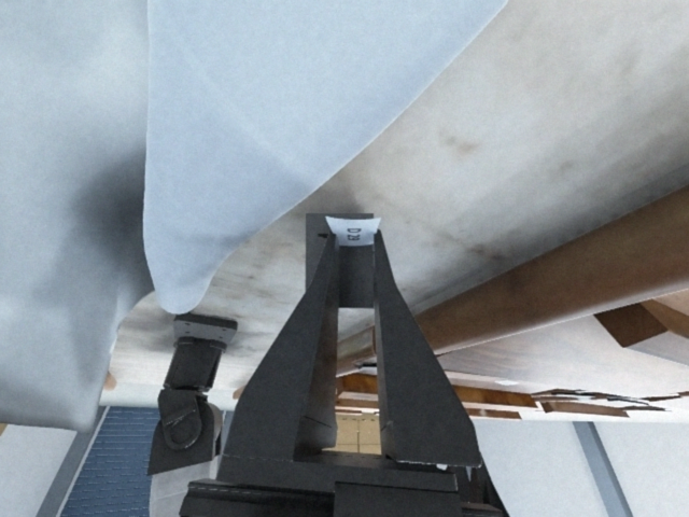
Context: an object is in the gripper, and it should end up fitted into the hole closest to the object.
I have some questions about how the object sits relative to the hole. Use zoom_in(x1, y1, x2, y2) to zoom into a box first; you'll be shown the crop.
zoom_in(290, 180, 410, 300)
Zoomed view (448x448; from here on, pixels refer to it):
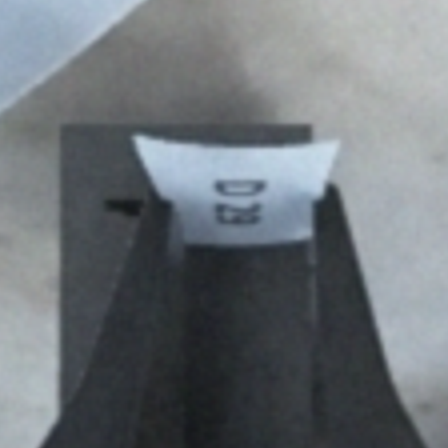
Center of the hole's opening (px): (175, 209)
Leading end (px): (247, 241)
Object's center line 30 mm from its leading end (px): (241, 171)
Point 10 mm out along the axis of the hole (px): (170, 200)
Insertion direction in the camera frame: [0.03, 0.02, 1.00]
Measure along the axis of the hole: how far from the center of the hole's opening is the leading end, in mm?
Hard to tell from nearly end-on: probably 0 to 5 mm. A look from the side would settle it.
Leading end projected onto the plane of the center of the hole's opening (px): (247, 242)
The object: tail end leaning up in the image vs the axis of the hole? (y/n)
Yes
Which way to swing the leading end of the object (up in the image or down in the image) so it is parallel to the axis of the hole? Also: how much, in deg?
Up, 9 degrees
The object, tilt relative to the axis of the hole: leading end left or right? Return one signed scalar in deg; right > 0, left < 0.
2
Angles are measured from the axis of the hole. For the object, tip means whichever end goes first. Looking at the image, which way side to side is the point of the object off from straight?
Right
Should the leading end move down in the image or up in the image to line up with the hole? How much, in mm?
Up, 5 mm
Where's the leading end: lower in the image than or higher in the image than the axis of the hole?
Lower
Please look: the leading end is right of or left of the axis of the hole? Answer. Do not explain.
Right
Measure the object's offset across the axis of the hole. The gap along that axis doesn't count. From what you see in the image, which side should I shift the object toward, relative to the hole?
The left
